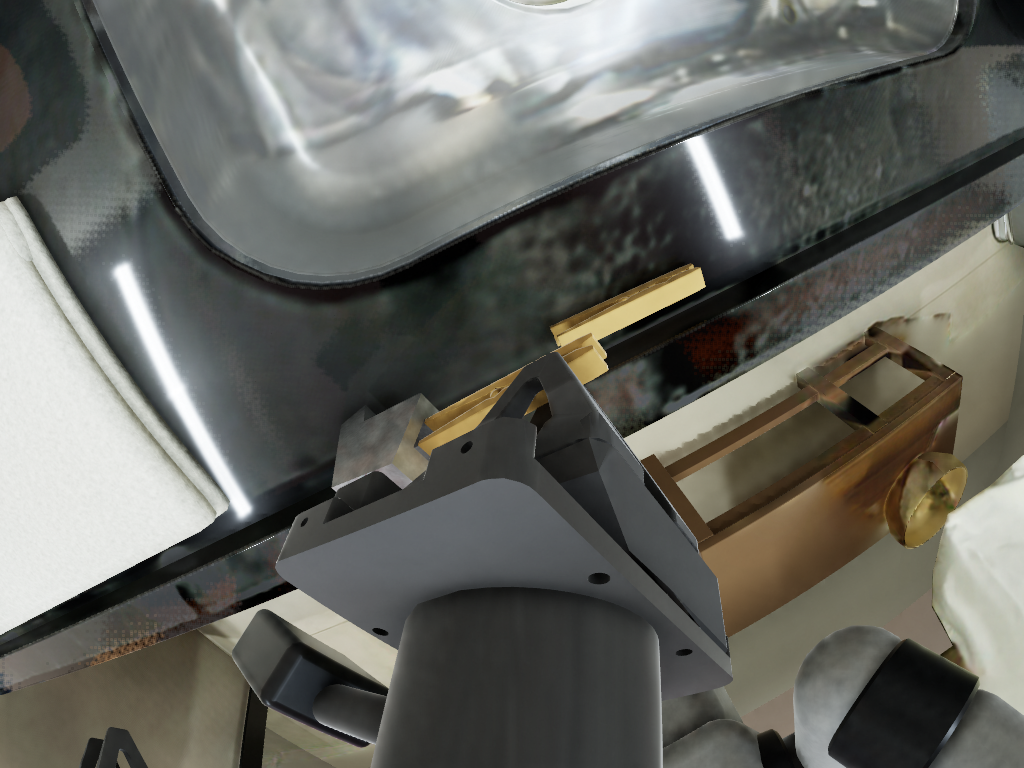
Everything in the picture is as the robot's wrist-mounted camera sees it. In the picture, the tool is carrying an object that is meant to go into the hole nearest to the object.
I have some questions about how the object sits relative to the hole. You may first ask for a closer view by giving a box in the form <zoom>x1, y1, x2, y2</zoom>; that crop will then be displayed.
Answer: <zoom>390, 370, 510, 490</zoom>
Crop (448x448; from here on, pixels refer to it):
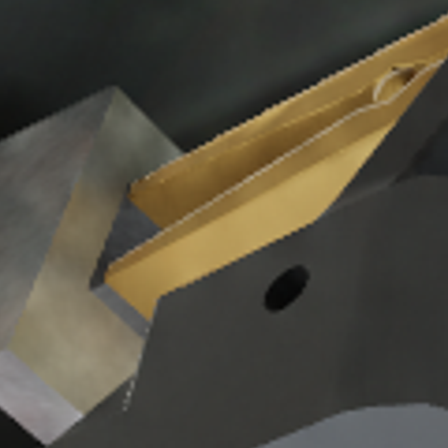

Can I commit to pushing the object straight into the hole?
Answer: Not yet. Tilt the object's back end 4° down in the image and 4° towards the camera, pivoting on its leading end. Move the object 0.6 mm away from the camera. Then push it straight in.

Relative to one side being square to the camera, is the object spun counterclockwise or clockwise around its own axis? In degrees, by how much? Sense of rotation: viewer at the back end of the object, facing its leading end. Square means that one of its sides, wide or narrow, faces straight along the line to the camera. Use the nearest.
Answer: Counterclockwise, 33°

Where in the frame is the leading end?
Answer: (150, 260)

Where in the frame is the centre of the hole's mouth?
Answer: (142, 266)

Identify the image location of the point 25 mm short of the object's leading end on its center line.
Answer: (328, 167)

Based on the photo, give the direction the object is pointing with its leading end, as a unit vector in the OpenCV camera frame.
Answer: [-0.80, 0.43, 0.42]

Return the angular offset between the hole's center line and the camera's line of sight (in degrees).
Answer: 50°

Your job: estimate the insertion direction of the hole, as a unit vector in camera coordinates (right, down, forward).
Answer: [-0.80, 0.36, 0.49]

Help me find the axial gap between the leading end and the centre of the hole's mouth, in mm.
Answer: 1.8 mm

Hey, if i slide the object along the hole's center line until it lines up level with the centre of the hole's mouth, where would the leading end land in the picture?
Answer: (138, 265)
